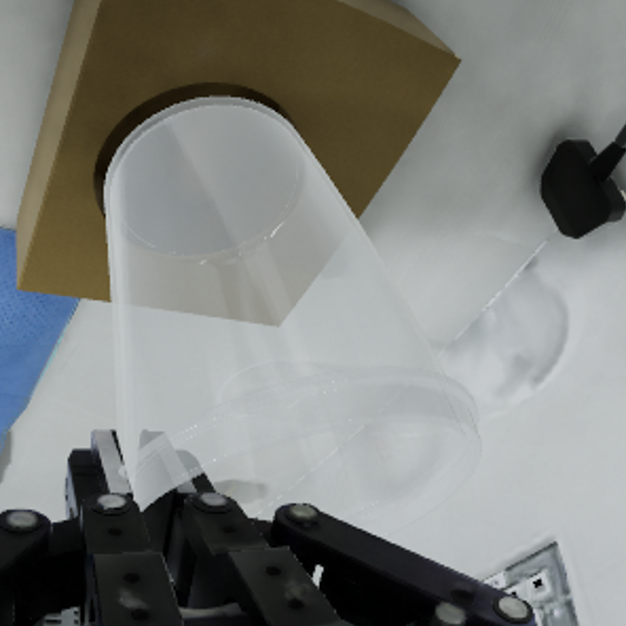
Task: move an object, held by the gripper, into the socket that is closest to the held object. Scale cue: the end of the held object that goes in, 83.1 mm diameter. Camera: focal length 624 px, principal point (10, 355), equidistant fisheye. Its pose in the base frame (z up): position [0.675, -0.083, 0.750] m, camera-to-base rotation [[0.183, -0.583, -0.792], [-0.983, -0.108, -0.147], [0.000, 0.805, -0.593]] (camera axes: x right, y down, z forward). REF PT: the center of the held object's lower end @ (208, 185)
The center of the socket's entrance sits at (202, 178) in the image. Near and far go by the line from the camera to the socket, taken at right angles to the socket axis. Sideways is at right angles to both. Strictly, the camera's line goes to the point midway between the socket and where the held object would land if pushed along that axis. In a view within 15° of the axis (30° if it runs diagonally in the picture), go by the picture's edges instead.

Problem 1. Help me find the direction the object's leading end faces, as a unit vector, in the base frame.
[-0.01, 0.00, -1.00]

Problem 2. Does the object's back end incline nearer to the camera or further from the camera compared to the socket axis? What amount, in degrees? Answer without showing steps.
Nearer, 0.5°

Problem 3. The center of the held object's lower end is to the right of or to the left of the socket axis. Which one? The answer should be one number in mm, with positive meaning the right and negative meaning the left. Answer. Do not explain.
1.1

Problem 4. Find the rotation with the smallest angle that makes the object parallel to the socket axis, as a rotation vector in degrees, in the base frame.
[0, -1, 0]

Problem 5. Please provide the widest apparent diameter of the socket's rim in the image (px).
215 px

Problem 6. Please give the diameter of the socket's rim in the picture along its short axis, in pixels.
168 px

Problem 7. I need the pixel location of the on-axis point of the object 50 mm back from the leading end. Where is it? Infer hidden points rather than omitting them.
(241, 282)

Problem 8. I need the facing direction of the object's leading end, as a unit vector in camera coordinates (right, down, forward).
[0.00, -0.80, 0.60]

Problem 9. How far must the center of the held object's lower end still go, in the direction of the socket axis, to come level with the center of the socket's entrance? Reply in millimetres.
6.6 mm

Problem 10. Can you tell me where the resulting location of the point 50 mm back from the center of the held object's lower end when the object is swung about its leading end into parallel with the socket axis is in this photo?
(241, 283)

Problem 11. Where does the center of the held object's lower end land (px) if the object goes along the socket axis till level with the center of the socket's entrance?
(204, 175)

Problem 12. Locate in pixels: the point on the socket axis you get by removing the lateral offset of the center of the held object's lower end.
(206, 188)

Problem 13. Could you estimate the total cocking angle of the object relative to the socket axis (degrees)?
0.6°
